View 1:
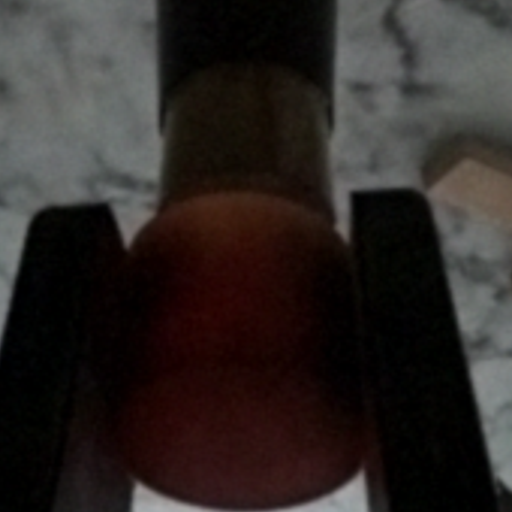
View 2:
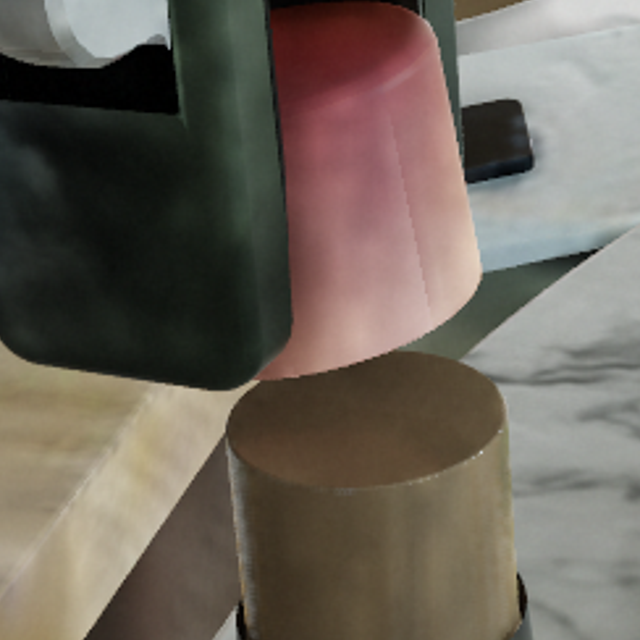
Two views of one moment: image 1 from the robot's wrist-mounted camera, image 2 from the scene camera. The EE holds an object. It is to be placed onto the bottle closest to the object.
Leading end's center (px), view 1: (238,281)
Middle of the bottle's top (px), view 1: (245,231)
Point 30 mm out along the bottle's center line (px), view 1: (244,490)
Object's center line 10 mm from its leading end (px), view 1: (235,357)
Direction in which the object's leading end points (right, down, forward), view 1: [0.07, -0.65, 0.76]
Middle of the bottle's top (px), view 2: (366,415)
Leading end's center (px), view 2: (317,303)
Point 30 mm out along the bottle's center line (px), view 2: (335,42)
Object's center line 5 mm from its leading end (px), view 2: (302,242)
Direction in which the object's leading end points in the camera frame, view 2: [0.20, 0.92, 0.35]
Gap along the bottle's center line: 9 mm
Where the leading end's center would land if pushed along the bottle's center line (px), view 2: (326,410)
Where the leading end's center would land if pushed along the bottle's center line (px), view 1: (239,214)
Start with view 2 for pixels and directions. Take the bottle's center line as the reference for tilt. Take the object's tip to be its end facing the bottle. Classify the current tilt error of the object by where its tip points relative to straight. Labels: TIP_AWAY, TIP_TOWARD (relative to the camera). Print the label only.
TIP_TOWARD
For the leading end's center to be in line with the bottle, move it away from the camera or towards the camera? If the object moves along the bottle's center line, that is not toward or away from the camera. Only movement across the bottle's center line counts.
Towards
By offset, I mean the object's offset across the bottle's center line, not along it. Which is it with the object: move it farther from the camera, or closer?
Move it closer to the camera, 1 mm.
